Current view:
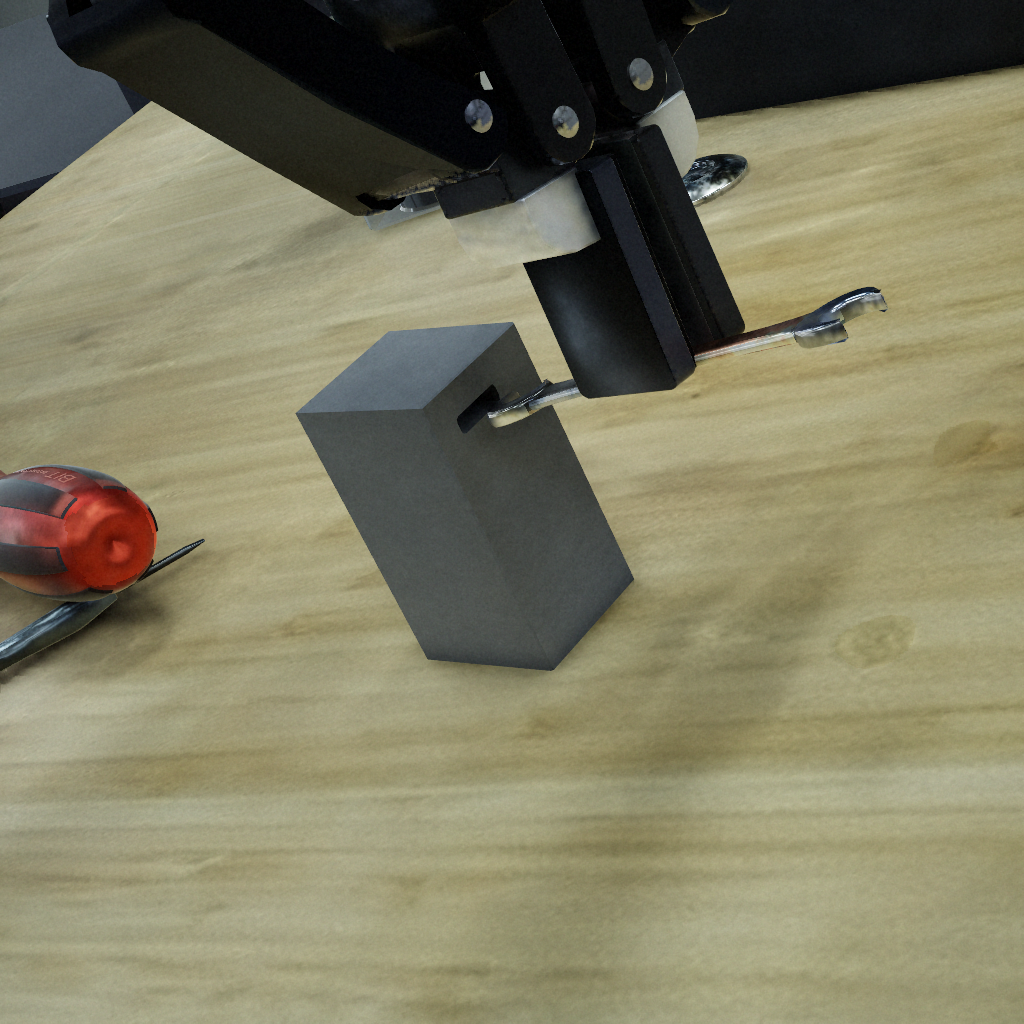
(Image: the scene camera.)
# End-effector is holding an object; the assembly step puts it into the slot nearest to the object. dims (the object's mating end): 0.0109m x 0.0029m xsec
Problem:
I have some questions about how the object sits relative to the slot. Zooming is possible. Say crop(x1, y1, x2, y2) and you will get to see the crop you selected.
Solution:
crop(410, 280, 640, 510)
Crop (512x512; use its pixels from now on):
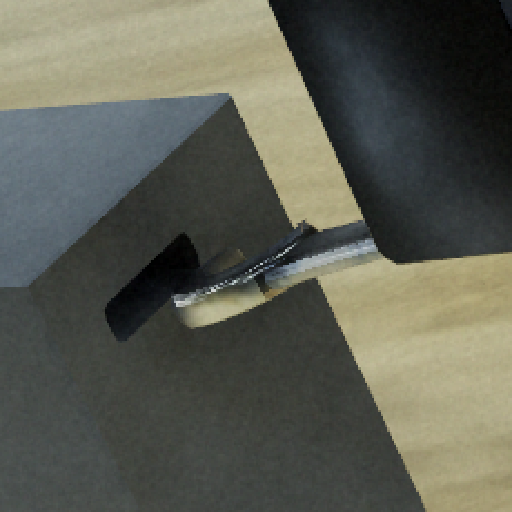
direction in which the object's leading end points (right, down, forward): [-0.60, 0.12, 0.79]
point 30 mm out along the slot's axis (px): [435, 277]

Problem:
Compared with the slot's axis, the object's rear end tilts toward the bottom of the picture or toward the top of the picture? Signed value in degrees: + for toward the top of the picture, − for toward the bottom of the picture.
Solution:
8
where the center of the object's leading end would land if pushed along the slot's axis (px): [152, 289]

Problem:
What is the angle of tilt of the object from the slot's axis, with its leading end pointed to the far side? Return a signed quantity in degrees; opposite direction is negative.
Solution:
8

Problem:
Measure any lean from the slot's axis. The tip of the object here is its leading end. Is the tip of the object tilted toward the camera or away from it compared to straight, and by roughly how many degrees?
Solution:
Away from the camera, 8°
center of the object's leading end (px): [197, 287]

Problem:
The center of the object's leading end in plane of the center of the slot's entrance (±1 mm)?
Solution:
no

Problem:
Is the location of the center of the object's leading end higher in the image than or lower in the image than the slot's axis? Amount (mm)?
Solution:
lower, 0.1 mm
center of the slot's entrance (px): [152, 287]
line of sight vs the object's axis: 38 degrees
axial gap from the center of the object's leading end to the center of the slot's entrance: 5.0 mm

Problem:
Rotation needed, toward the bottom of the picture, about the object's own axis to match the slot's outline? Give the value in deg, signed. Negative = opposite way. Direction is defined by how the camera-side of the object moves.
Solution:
3
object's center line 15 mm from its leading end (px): [315, 256]
